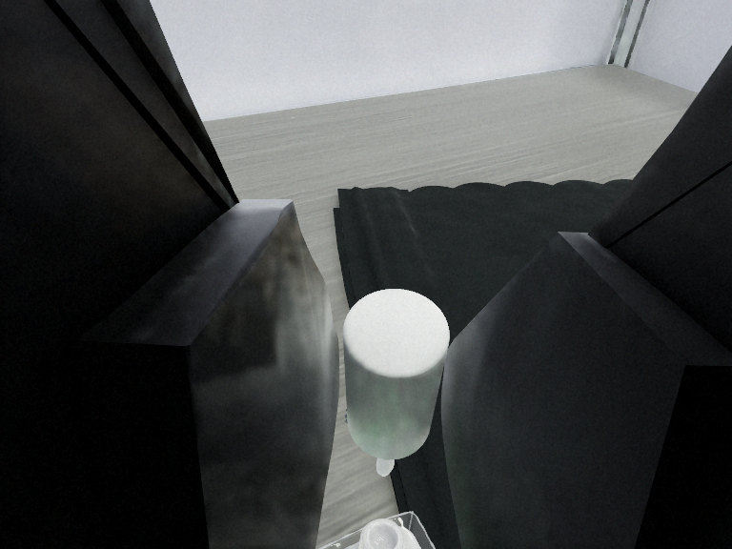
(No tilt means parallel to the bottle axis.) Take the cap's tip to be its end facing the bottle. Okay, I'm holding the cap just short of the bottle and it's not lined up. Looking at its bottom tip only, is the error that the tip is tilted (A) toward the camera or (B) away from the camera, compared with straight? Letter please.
B

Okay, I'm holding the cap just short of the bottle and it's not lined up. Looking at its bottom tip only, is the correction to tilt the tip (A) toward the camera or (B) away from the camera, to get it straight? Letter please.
A

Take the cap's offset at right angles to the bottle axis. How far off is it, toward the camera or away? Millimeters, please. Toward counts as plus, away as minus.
-1.7 mm

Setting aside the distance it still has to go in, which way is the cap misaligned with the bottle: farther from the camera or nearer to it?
Farther

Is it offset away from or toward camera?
Away

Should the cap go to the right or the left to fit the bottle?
It should go to the right.
